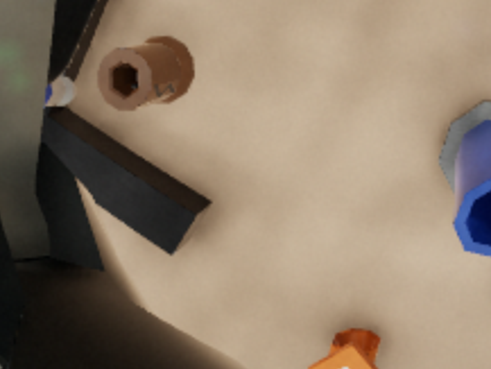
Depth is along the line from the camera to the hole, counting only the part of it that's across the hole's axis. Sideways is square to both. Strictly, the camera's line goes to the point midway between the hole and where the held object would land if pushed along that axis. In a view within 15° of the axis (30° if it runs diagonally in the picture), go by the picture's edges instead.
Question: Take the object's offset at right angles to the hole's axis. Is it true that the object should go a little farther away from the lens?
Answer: No
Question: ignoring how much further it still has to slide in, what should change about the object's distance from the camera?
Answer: make it closer
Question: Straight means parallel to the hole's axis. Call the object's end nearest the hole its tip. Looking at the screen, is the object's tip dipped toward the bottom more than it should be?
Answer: Yes
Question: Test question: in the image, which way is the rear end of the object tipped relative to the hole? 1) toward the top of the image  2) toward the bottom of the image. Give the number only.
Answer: 1
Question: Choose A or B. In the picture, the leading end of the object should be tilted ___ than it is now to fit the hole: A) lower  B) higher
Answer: B
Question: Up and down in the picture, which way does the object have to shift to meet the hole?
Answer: Down
